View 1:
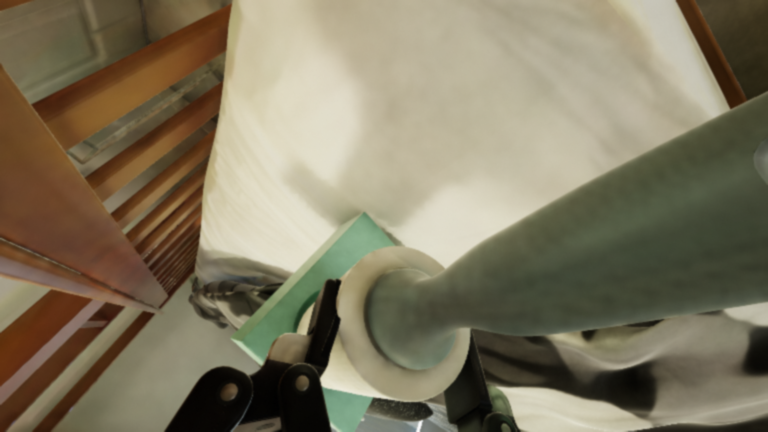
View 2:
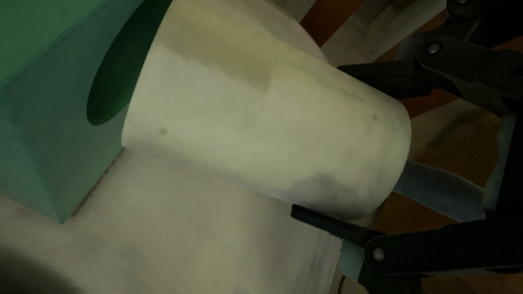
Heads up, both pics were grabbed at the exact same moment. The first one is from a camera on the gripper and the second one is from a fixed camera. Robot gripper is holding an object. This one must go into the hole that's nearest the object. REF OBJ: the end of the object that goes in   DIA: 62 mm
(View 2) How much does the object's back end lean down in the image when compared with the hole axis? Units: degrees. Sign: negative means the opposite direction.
-9.7
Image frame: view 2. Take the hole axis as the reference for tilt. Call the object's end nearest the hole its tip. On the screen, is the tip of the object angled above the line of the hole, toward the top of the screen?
No
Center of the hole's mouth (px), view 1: (336, 329)
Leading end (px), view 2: (152, 70)
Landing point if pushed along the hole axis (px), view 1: (336, 337)
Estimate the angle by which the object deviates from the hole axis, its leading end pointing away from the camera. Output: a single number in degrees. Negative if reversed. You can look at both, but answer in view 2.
-7.2
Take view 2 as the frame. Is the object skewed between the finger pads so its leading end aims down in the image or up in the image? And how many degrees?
0.7° up
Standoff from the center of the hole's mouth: 8 mm
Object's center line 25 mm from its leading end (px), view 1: (352, 334)
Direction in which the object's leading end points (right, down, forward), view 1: [-0.41, 0.44, 0.80]
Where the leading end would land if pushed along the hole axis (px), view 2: (133, 58)
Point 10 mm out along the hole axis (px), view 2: (160, 72)
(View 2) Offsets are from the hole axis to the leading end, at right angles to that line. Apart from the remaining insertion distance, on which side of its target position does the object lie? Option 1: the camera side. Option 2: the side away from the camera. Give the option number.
1
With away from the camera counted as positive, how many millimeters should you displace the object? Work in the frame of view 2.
5 mm
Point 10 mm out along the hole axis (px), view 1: (342, 330)
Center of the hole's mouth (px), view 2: (138, 58)
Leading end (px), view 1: (341, 337)
